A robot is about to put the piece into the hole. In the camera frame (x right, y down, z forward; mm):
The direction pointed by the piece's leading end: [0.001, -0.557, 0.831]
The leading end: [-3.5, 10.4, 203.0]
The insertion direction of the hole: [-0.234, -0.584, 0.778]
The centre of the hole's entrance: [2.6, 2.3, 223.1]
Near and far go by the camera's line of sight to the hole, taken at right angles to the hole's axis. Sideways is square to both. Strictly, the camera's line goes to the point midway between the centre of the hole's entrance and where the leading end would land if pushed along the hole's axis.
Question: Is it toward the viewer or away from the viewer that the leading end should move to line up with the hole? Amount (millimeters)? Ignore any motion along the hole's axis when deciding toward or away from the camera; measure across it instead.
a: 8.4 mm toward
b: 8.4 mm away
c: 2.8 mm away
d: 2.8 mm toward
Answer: b
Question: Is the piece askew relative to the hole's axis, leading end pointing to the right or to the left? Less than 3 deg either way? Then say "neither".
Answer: right
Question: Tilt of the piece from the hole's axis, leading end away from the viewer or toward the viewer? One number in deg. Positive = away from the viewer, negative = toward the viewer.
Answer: 6.9
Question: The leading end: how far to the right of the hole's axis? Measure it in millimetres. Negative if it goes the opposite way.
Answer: -8.9
